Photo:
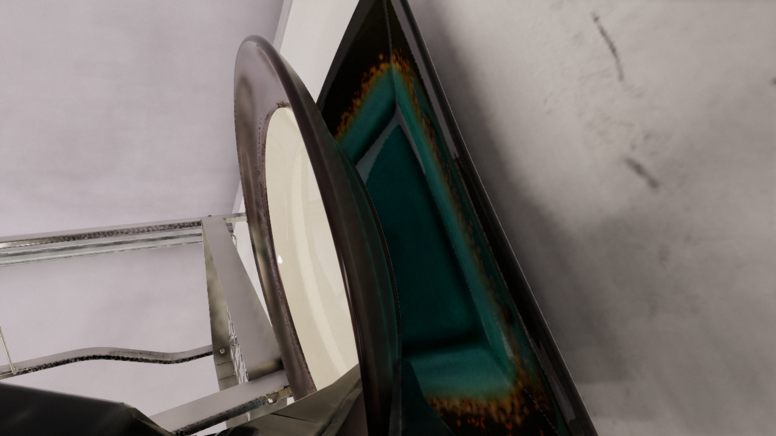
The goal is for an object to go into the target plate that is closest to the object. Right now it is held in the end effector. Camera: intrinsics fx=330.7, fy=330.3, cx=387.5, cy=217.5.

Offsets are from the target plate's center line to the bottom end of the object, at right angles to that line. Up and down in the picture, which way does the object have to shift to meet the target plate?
Down
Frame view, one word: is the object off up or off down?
up
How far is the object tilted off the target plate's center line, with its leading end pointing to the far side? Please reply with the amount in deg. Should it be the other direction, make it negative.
-6.0
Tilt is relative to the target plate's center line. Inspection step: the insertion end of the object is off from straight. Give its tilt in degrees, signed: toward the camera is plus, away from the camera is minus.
6.0°
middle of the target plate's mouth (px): [359, 263]
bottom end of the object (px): [335, 266]
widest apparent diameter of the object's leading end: 276 px
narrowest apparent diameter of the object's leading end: 84 px
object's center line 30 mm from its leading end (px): [280, 280]
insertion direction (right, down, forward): [0.84, -0.10, 0.54]
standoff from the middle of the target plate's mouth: 14 mm
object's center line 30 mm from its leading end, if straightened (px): [281, 276]
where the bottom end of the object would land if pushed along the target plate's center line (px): [357, 261]
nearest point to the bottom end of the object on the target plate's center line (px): [336, 267]
